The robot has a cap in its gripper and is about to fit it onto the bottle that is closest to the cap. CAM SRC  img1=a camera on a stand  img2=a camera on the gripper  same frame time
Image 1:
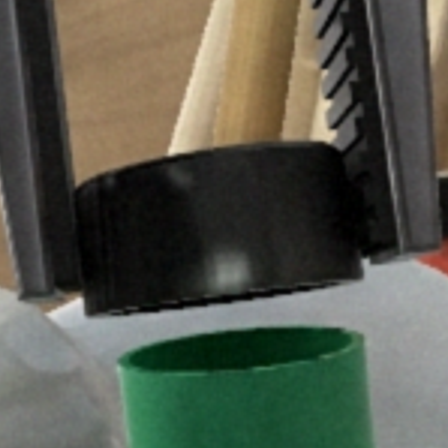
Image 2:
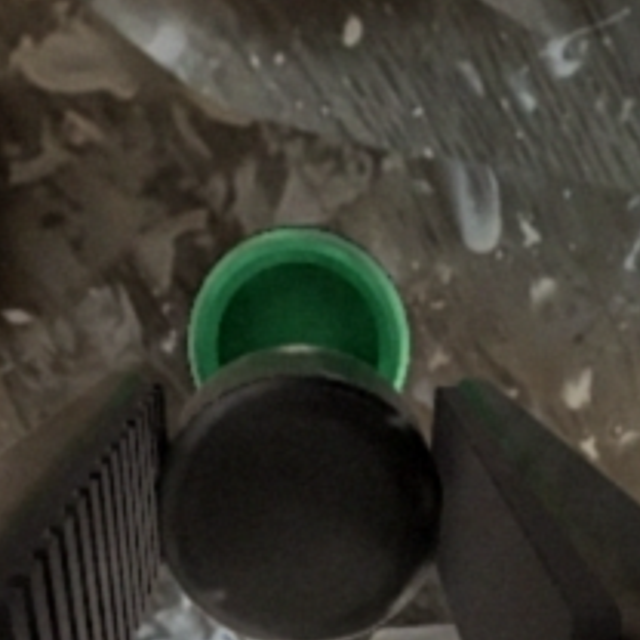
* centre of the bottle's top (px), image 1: (237, 348)
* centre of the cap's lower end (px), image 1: (221, 300)
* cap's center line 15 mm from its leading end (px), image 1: (204, 187)
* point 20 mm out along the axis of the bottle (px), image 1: (218, 179)
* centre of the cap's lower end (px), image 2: (299, 477)
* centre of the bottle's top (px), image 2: (297, 351)
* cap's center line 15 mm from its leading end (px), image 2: (300, 518)
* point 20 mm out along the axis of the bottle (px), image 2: (296, 353)
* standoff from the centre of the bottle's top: 3.6 mm
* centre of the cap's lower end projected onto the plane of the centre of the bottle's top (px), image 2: (299, 473)
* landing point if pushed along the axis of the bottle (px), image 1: (224, 327)

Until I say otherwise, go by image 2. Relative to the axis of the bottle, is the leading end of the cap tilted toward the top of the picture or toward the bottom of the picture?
up

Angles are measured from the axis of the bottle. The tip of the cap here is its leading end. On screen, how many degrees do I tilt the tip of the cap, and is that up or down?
10.2°, down

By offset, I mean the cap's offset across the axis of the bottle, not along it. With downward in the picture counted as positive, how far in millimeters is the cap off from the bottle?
+16.6 mm

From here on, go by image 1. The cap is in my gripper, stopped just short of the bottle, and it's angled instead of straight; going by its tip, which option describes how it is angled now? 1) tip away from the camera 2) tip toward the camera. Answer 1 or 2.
2

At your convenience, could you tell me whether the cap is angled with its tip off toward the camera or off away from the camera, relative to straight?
Toward

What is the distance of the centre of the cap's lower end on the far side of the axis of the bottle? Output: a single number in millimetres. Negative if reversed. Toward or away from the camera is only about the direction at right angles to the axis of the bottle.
16.5

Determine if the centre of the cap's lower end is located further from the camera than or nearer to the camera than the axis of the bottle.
further
